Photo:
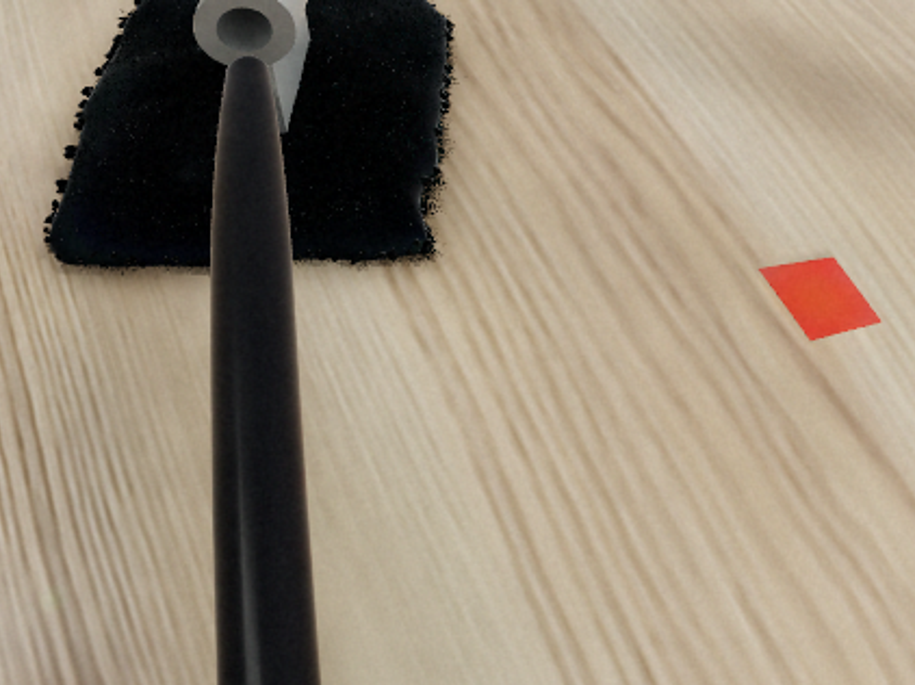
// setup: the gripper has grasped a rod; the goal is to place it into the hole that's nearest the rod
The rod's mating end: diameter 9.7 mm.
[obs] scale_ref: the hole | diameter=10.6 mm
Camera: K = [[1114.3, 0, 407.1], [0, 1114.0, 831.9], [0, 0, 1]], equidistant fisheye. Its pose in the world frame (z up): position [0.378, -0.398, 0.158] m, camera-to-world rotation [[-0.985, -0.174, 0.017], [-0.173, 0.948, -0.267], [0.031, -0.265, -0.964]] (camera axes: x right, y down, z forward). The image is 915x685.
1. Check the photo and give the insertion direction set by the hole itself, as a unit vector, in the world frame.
[0.09, -1.00, 0.00]

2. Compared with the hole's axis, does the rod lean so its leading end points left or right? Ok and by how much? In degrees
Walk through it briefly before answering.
Leading end at (247, 66)
50 mm back along its center line: (249, 241)
If it were straight, that would be at (190, 257)
The difference has a component of 51.8 px right
At about 6.77 px/mm, that's 51.8 / 6.77 = 7.7 mm
Its tail end leans asin(7.7 / 50) = 9° that way, so its leading end points left
=> 9 degrees left

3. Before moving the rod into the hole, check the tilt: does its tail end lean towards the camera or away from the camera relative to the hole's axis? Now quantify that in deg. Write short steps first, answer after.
Leading end at (247, 66)
50 mm back along its center line: (249, 241)
If it were straight, that would be at (190, 257)
The difference has a component of 24.8 px towards the camera
At about 4.6 px/mm, that's 24.8 / 4.6 = 5.4 mm
Its tail end leans asin(5.4 / 50) = 6° that way, so its leading end points away from the camera
=> 6 degrees towards

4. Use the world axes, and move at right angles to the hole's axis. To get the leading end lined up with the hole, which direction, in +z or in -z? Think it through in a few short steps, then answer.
Move right ≈ -2.7 mm, along [-0.95, -0.09, -0.31]
Move away from the camera ≈ 3.2 mm, along [0.31, 0.03, -0.95]
z: -2.7 × -0.31 + 3.2 × -0.95 = -2.2 mm
=> -z

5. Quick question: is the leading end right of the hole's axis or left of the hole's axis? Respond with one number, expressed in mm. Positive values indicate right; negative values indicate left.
2.7

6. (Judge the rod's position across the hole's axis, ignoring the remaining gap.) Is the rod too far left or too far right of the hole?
right

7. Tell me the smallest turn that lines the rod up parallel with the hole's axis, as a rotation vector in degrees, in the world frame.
[-3, 0, -10]

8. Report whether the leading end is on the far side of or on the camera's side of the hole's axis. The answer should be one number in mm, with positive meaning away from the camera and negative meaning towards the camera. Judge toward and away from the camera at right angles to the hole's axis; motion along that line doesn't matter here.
-3.2
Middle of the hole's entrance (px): (244, 29)
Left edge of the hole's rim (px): (216, 23)
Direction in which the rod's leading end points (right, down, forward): [-0.10, -0.94, 0.31]
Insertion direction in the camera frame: [0.08, -0.96, 0.27]
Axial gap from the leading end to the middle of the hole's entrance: 15.8 mm
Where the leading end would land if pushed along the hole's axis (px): (262, 20)
